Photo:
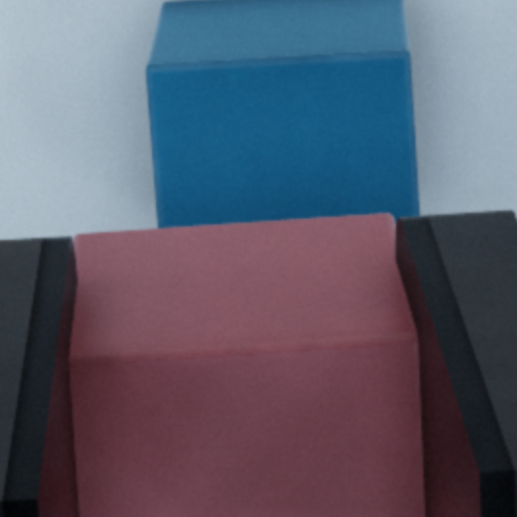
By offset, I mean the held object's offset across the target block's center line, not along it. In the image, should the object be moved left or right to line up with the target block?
Right
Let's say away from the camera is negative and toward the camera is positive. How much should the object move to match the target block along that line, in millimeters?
+1.0 mm
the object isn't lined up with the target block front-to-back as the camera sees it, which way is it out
back, away from the camera
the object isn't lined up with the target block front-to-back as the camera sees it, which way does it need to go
forward, toward the camera
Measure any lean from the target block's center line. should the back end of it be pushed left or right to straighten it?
left
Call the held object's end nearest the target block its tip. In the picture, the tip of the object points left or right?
left
